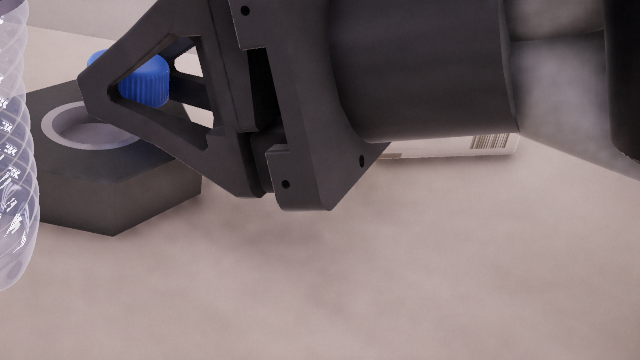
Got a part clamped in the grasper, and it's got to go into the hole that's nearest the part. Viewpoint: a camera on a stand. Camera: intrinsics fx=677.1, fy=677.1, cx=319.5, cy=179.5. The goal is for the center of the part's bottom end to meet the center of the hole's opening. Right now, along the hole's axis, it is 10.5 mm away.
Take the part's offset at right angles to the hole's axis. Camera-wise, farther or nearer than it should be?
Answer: Farther

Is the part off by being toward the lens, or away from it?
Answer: Away from the lens, 4 mm.

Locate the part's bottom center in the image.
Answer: [127, 94]

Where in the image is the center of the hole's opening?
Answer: [95, 123]

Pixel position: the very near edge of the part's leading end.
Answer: [128, 111]

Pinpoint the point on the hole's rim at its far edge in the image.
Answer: [96, 104]

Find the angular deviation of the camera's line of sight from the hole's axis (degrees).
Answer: 61

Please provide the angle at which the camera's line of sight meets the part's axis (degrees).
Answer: 67

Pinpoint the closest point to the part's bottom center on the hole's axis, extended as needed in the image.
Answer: [95, 98]

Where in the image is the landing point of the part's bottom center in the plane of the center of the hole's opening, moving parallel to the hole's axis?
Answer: [127, 119]
